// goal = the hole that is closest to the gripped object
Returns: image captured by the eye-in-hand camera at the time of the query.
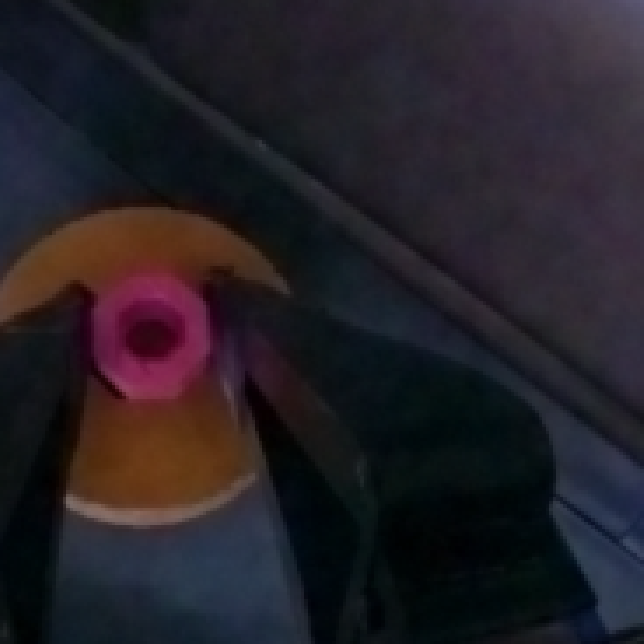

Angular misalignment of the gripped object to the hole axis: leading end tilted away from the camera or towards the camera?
away

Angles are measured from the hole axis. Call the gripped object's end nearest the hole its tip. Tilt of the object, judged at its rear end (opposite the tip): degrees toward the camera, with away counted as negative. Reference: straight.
7°
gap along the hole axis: 3 mm
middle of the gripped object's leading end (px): [151, 346]
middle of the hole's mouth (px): [141, 347]
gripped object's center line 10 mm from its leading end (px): [151, 333]
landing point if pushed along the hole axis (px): [151, 352]
